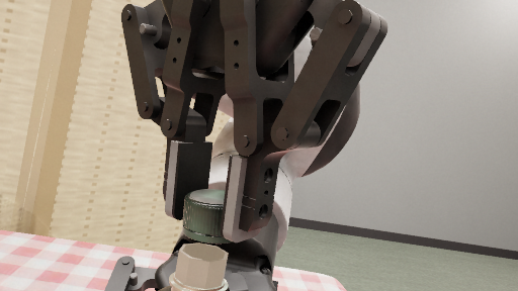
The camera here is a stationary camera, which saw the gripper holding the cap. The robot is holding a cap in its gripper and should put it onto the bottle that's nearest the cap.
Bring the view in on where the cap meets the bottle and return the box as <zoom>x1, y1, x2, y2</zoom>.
<zoom>160, 171, 280, 291</zoom>
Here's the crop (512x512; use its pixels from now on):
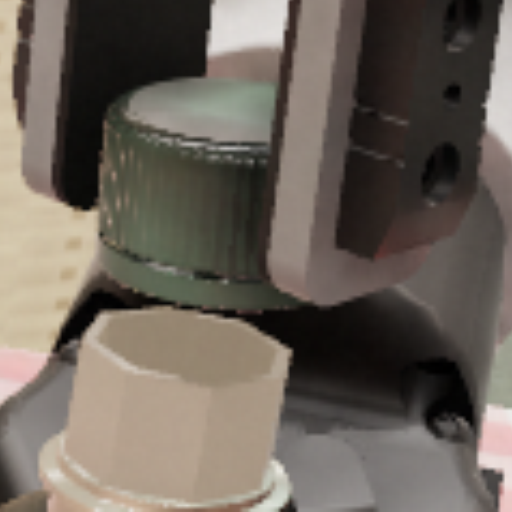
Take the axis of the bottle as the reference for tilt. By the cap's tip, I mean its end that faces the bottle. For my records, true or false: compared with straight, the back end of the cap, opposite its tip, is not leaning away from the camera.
True
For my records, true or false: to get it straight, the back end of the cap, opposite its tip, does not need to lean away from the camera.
False
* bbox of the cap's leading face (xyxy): [95, 214, 361, 312]
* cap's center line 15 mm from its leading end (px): [240, 131]
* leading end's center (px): [229, 260]
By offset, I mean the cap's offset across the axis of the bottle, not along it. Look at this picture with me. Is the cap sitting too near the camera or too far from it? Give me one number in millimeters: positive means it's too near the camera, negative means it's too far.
+3.3 mm
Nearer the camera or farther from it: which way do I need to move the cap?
Farther from it.
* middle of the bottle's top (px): [188, 344]
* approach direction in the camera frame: [-0.18, 0.98, 0.10]
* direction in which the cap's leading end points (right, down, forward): [-0.10, 0.98, 0.16]
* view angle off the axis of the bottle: 70 degrees
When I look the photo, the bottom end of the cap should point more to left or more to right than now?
left
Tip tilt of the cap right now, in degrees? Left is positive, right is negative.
-4°
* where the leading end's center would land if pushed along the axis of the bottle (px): [211, 359]
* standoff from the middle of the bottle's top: 11.6 mm
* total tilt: 5 degrees
